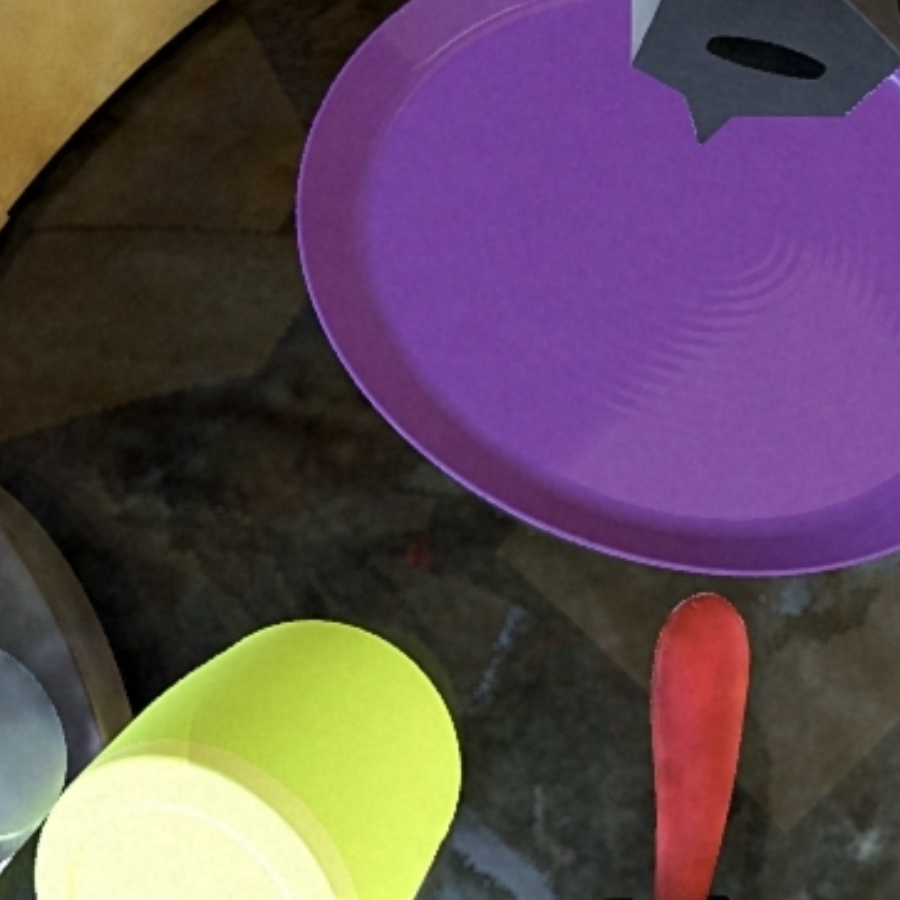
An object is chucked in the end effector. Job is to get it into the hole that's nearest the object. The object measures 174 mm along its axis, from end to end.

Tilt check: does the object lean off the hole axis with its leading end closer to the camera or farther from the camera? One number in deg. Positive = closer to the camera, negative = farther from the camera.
10.7
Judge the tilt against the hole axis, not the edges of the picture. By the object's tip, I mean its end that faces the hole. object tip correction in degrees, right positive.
-2.0
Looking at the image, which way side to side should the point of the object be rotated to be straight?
Left
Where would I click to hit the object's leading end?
x=708, y=593
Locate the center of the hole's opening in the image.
x=767, y=57
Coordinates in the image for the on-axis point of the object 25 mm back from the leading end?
x=695, y=719
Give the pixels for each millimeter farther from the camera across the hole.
2.7
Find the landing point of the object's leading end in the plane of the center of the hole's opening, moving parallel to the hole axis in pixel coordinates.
x=716, y=54
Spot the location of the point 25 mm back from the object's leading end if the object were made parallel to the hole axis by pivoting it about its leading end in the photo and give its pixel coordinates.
x=698, y=727
